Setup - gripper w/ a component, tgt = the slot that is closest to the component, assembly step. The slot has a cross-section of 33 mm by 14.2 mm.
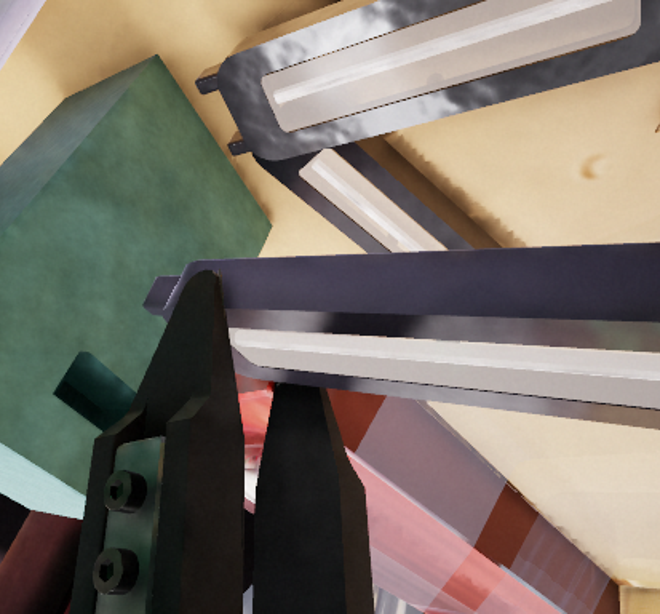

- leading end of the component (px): (181, 318)
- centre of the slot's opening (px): (111, 404)
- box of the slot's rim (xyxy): [52, 346, 161, 458]
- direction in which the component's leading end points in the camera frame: [-0.81, -0.02, 0.59]
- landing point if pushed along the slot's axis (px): (100, 327)
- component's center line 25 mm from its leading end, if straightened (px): (267, 309)
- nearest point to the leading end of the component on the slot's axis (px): (193, 405)
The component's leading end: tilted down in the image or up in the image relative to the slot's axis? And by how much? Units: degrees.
6 degrees up
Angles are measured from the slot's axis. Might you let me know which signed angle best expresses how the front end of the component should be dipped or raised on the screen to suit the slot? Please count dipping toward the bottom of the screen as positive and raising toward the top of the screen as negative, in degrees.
+6°
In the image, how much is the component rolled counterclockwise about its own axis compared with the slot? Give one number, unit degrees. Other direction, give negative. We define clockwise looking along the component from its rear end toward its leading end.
7
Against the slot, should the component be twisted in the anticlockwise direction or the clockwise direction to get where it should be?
clockwise
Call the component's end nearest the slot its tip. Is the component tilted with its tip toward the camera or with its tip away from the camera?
It's tilted 2° with its tip away from the camera.
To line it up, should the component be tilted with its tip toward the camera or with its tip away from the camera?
Tilt it 2° with its tip toward the camera.
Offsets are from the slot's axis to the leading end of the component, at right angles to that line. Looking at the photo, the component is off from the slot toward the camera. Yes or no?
Yes
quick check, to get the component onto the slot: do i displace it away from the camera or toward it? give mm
away from the camera, 3 mm
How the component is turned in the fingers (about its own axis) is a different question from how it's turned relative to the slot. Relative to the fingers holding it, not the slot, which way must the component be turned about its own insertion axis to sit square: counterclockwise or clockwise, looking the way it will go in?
Counterclockwise
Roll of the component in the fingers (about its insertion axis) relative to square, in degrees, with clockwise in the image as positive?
8°
